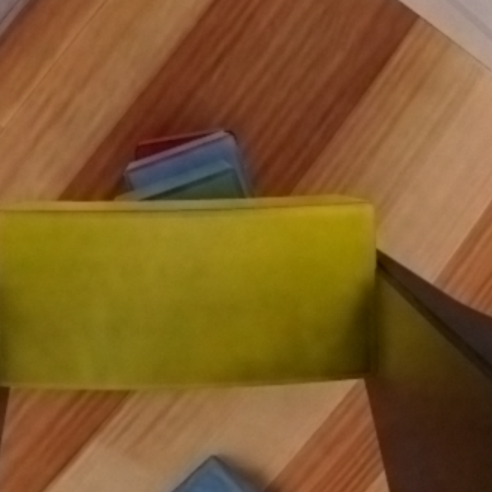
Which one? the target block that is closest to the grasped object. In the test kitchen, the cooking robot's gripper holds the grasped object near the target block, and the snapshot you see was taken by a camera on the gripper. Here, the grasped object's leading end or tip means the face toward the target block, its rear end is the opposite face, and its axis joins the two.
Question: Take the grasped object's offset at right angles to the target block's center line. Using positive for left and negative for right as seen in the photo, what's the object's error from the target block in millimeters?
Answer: +2.7 mm
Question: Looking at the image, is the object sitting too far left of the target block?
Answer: Yes
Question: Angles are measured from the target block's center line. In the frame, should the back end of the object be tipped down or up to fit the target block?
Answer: down
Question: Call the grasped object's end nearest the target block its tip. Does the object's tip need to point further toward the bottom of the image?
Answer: No
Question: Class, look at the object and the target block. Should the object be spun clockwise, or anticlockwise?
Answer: anticlockwise
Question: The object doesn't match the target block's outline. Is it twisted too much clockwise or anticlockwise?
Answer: clockwise
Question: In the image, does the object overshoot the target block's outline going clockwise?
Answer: Yes.
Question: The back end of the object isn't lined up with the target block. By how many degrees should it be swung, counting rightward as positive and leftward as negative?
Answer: +2°
